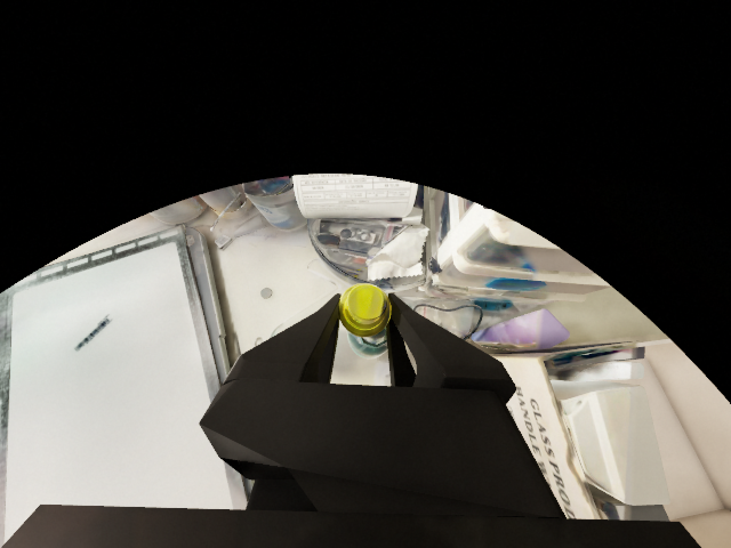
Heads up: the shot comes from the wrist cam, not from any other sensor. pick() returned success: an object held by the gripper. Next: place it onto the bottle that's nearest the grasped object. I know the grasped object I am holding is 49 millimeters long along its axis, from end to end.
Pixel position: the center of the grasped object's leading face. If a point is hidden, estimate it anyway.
(363, 313)

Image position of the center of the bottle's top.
(375, 328)

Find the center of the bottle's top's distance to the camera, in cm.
14.8 cm

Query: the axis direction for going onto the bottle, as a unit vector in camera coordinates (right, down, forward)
[-0.06, 0.35, 0.93]

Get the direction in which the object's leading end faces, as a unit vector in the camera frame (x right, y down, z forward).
[-0.04, 0.27, 0.96]

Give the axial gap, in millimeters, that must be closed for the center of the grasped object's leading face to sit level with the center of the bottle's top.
Can't tell exactly when looking along the axis: roughly 0 to 14 mm. A side view would settle it.

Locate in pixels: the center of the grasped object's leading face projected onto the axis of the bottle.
(376, 326)

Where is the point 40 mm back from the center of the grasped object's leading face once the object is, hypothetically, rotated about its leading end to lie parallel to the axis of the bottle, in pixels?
(367, 297)

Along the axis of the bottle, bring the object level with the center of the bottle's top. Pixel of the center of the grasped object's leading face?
(362, 315)

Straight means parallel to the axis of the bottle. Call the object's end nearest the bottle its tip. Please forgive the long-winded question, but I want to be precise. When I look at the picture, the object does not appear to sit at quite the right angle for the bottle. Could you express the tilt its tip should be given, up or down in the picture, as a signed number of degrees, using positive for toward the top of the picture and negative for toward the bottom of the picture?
-5°

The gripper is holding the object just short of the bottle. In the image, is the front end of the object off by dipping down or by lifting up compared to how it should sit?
up

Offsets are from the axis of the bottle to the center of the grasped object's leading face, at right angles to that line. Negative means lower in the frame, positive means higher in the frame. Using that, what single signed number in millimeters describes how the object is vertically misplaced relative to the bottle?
+8.1 mm
